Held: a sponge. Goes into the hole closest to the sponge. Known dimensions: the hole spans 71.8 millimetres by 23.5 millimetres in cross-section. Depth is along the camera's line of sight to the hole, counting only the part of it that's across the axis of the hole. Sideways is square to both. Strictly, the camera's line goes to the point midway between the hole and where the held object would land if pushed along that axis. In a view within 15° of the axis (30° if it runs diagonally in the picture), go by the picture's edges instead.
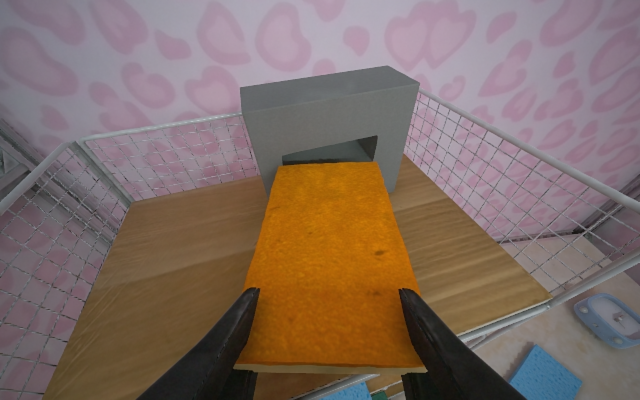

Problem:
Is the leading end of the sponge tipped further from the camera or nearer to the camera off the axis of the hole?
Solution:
further
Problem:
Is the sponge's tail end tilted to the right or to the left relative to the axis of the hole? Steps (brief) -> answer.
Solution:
Leading end at (327, 172)
50 mm back along its center line: (327, 225)
If it were straight, that would be at (353, 225)
The difference has a component of 22.3 px to the left
At about 1.83 px/mm, that's 22.3 / 1.83 = 12.2 mm
Its tail end leans asin(12.2 / 50) = 14° that way, so its leading end points to the right
Answer: left
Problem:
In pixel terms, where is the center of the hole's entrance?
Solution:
(331, 158)
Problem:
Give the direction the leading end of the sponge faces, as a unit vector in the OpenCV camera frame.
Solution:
[0.02, -0.66, 0.75]
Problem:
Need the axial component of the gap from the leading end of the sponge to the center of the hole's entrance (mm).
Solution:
11.9 mm
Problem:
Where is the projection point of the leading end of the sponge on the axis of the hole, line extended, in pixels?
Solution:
(336, 167)
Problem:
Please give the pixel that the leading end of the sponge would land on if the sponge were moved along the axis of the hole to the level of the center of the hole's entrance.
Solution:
(322, 163)
